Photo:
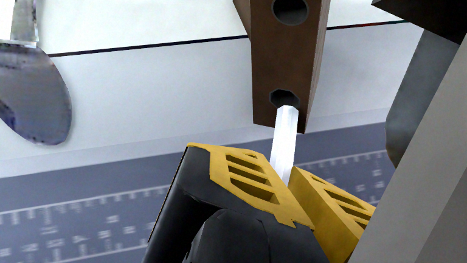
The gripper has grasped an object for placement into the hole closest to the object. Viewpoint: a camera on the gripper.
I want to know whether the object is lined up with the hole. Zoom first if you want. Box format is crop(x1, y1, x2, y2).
crop(240, 70, 360, 190)
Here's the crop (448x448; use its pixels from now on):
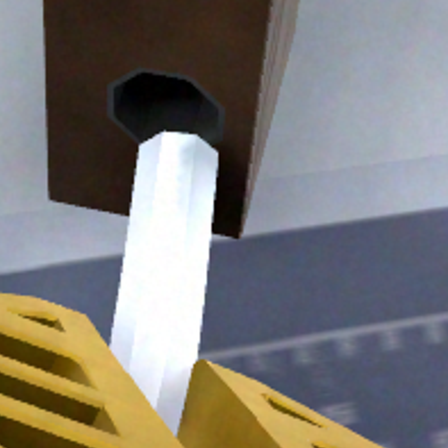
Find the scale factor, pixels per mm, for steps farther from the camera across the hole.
6.7
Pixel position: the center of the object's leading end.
x=178, y=159
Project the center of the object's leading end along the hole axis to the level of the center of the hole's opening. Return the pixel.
x=187, y=129
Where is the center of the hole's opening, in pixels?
x=165, y=112
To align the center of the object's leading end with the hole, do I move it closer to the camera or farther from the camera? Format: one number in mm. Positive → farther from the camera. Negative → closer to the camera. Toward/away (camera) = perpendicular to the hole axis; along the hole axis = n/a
-1.5
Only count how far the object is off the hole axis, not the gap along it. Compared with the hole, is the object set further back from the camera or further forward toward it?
Further back
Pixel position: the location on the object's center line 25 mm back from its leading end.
x=143, y=367
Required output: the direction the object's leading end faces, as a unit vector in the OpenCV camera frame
[0.21, -0.78, 0.59]
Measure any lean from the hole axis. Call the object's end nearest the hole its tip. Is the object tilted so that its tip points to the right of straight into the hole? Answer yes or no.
no
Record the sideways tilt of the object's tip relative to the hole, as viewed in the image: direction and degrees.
Left, 6°
